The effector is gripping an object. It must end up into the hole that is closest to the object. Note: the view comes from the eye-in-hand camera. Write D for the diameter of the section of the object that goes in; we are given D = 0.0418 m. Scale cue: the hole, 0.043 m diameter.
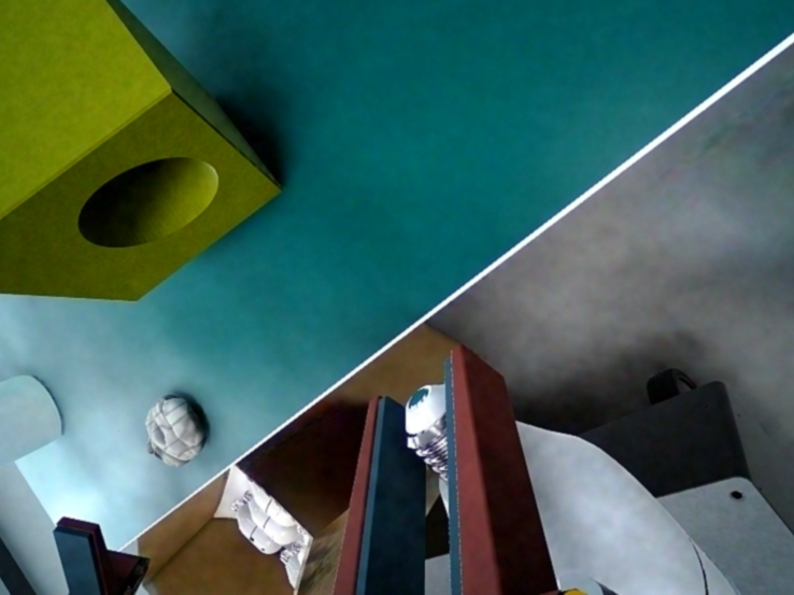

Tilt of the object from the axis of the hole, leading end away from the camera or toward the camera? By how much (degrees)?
Toward, 14.0 degrees

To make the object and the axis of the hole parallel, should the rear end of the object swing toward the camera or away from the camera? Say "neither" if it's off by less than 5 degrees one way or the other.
Toward

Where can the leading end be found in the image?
(417,397)

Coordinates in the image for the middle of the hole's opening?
(155,205)

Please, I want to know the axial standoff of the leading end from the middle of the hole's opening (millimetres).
98.3 mm

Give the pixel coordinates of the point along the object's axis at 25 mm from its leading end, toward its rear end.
(470,451)

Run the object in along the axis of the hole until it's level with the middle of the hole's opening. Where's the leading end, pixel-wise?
(228,147)

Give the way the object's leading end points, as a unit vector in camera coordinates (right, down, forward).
[-0.67, -0.72, -0.19]

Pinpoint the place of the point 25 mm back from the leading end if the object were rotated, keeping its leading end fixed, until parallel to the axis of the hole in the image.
(469,466)

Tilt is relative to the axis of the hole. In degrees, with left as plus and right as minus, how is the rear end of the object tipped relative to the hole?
-8.9°

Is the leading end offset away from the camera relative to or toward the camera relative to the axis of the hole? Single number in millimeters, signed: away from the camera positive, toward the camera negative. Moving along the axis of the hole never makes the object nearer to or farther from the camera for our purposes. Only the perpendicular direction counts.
-8.1

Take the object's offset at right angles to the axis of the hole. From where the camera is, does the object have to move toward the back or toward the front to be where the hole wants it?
back

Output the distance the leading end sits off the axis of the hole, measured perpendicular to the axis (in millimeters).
30.0 mm
